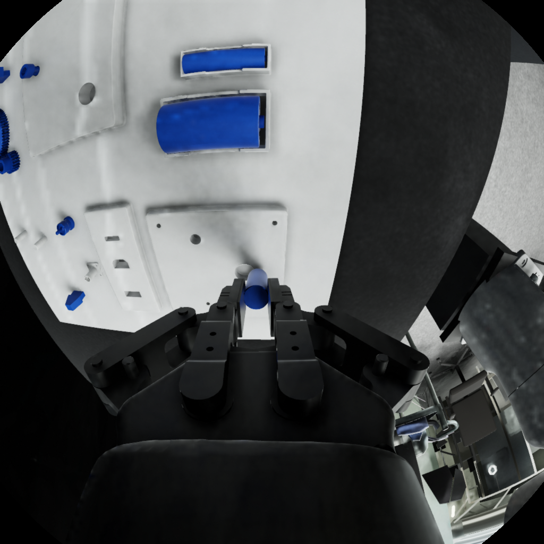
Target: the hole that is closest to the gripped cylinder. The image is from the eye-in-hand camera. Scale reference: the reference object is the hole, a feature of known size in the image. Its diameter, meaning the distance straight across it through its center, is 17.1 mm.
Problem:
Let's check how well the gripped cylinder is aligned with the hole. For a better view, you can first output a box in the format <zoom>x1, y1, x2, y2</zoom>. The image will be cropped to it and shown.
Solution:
<zoom>180, 240, 300, 360</zoom>
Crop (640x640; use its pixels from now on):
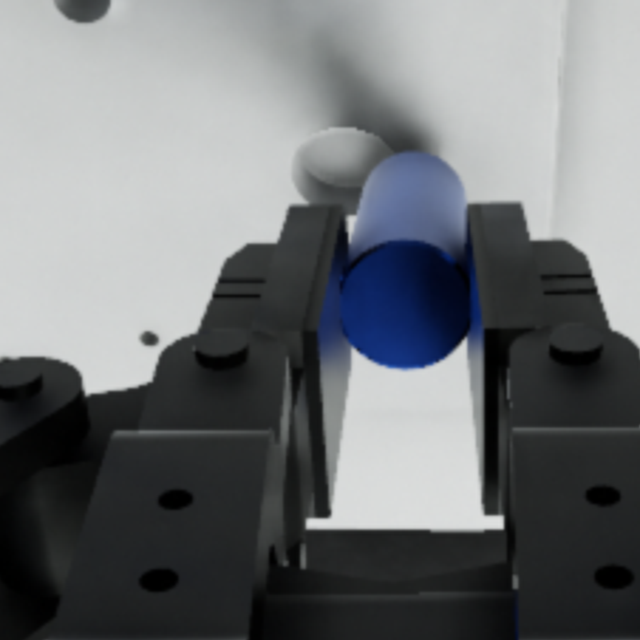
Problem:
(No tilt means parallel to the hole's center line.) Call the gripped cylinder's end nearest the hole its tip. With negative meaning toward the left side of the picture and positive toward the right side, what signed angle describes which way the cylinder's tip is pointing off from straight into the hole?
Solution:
+2°
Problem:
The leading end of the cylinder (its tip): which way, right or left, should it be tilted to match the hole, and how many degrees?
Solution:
Left, 2°
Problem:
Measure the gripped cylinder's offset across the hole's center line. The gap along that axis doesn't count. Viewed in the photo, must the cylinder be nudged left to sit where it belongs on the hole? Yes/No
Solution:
Yes
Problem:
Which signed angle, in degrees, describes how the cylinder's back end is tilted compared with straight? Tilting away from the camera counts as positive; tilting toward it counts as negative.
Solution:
-24°
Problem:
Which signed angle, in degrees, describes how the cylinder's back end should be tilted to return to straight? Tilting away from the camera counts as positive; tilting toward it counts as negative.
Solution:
+24°
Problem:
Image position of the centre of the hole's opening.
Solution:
(345, 173)
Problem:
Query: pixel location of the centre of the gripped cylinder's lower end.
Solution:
(414, 202)
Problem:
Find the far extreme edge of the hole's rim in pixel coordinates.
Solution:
(342, 215)
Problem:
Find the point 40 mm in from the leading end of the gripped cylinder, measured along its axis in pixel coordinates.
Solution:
(407, 283)
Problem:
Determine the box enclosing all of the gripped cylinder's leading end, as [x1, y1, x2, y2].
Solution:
[362, 150, 466, 252]
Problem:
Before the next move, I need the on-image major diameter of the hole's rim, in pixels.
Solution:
110 px
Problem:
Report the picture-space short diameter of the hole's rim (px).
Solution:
87 px
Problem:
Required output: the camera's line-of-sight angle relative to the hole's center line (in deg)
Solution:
37 deg
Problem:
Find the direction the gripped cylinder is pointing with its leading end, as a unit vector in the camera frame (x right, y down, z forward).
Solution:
[-0.04, -0.22, 0.97]
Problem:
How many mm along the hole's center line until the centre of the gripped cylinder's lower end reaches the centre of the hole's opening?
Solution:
6.5 mm
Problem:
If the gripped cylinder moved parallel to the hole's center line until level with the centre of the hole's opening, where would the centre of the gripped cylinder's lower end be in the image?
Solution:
(415, 176)
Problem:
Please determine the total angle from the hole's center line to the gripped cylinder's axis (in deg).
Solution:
24 deg
